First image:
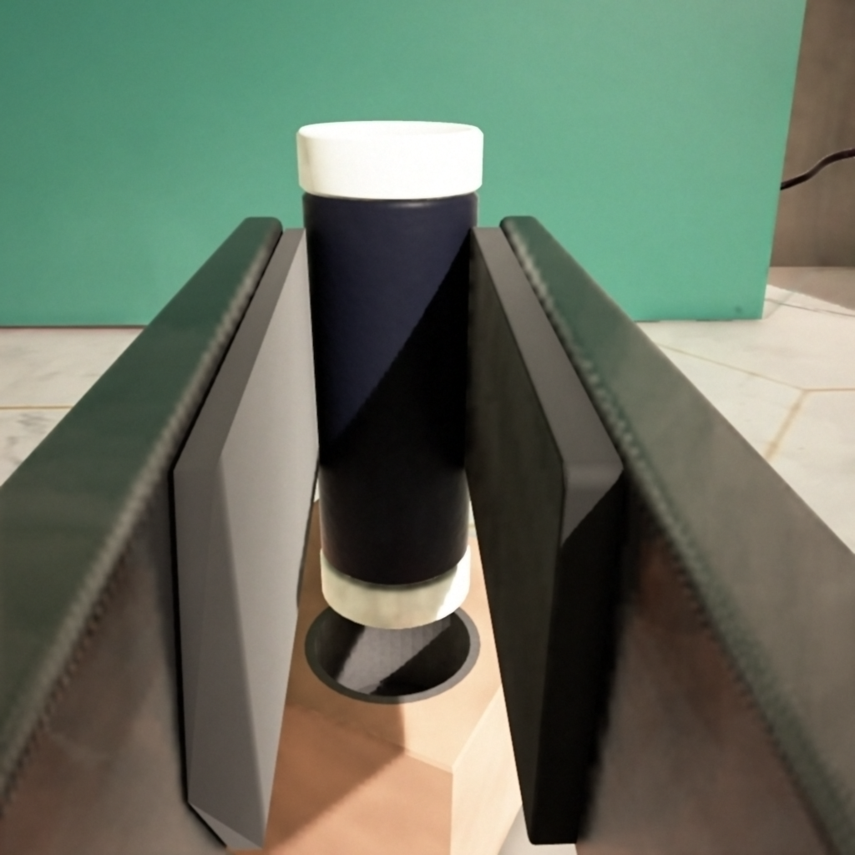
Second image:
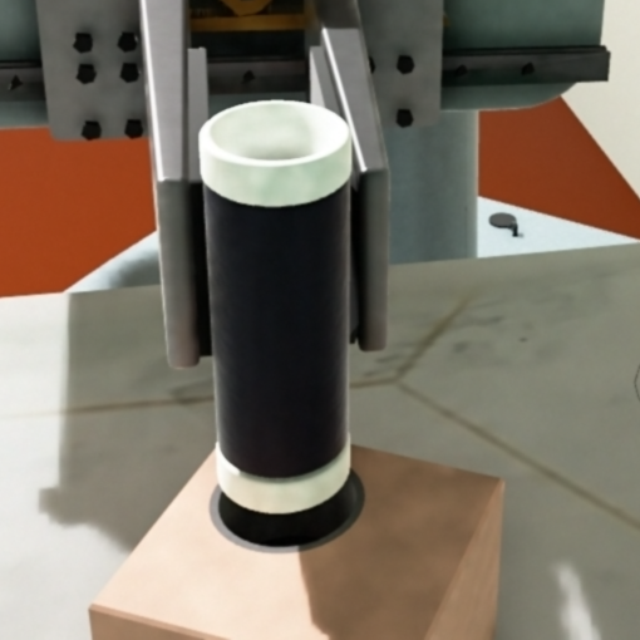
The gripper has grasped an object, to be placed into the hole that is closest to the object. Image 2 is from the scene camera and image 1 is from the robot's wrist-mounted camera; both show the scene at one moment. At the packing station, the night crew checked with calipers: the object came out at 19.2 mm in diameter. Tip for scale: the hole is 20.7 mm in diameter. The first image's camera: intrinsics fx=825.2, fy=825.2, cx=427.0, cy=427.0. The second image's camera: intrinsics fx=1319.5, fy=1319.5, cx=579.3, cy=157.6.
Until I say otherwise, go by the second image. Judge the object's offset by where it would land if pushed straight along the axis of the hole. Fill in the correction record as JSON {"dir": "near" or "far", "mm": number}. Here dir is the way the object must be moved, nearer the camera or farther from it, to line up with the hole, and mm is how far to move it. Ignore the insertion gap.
{"dir": "far", "mm": 2.1}
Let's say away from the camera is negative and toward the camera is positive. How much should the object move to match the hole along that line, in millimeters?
-2.1 mm
